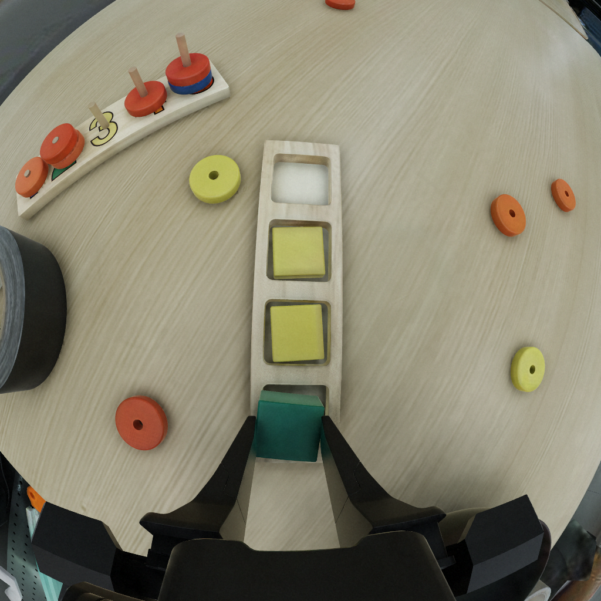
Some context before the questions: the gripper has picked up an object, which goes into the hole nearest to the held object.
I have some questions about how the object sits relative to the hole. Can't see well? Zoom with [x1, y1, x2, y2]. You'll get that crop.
[220, 360, 380, 520]
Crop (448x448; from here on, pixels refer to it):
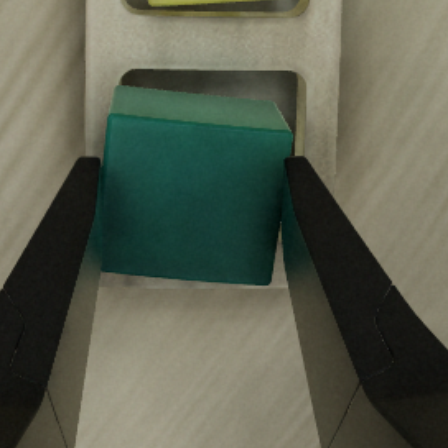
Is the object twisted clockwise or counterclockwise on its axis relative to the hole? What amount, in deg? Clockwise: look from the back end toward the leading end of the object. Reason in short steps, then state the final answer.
Across its leading end, its midline runs from (106, 155) to (266, 171)
Matched to the hole, that would run from (106, 162) to (266, 164)
So it's rolled about 5° clockwise
Answer: Clockwise, 5°
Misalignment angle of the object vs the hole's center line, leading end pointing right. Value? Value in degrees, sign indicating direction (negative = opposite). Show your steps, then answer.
Leading end at (186, 164)
20 mm back along its center line: (190, 197)
If it were straight, that would be at (189, 192)
The difference has a component of 0.0 px left
At about 5.38 px/mm, that's 0.0 / 5.38 = 0.0 mm
Its back end leans asin(0.0 / 20) = 0° that way
Answer: 0
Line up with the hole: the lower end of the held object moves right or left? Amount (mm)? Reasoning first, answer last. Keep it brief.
Leading end at (186, 164), hole at (211, 159)
Gap along the axis ≈ 2.9 mm
Pushed straight in, it lands at (186, 160)
Its miss has a component of 24.8 px left
Scale that way ≈ 4.71 px/mm
Offset = 24.8 / 4.71 = 5.3 mm
Answer: Right, 5.3 mm
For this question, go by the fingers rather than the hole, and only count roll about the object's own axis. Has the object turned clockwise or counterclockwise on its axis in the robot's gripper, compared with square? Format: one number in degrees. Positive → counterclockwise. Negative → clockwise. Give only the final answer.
-6
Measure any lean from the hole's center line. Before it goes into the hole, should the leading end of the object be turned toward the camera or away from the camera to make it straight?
away
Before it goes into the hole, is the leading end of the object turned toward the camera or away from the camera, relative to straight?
toward
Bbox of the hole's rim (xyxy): [116, 67, 307, 242]
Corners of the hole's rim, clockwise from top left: (118, 67), (307, 70), (300, 242), (116, 241)
